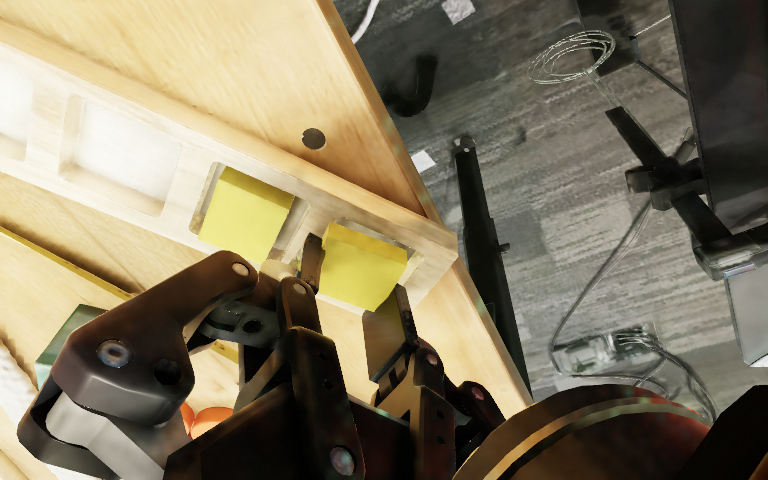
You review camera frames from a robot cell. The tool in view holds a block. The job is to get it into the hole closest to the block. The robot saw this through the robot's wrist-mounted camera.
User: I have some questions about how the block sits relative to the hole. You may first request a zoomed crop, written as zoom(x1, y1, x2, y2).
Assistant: zoom(250, 160, 500, 410)
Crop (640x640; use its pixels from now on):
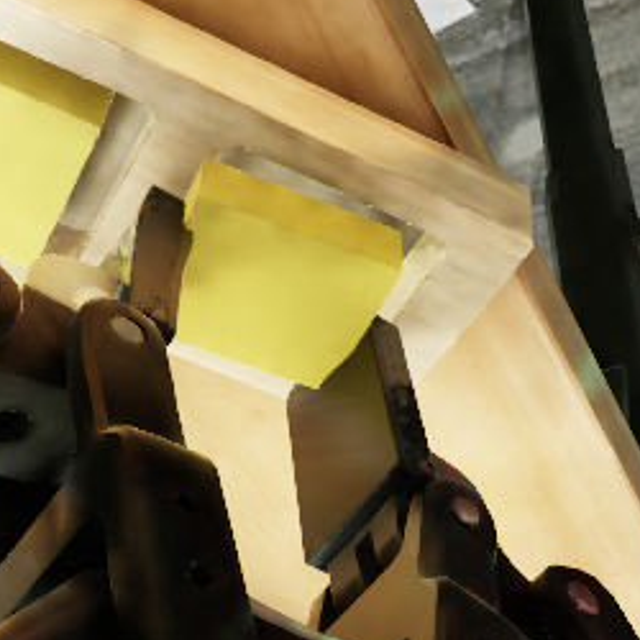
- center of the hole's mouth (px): (287, 273)
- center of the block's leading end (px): (269, 257)
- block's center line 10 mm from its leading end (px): (266, 298)
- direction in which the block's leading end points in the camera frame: [0.00, -0.55, 0.83]
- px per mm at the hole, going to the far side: 4.6
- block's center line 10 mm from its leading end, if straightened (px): (262, 301)
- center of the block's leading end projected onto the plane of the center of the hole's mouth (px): (275, 219)
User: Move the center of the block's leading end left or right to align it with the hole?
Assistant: right
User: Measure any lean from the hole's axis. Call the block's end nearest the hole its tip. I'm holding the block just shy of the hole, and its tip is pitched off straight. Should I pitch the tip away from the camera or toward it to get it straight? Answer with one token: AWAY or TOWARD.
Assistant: TOWARD
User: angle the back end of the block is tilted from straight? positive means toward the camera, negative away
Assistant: +5°
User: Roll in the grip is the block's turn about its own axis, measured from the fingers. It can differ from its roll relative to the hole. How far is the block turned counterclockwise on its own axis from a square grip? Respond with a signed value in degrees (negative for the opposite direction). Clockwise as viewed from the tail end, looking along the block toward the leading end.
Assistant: 12
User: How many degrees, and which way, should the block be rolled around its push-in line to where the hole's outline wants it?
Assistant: 3° clockwise.
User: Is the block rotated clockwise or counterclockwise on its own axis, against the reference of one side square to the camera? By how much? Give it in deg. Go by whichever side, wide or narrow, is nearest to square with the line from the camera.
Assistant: clockwise, 19°
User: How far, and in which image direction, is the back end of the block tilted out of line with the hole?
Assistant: 3° to the right
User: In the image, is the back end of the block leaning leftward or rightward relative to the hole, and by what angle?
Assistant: Rightward, 3°
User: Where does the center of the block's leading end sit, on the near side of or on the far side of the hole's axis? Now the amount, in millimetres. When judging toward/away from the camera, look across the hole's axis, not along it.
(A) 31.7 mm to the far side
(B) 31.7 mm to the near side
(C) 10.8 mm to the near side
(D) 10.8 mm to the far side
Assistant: C
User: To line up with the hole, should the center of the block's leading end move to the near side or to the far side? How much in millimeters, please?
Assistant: far side, 10.8 mm
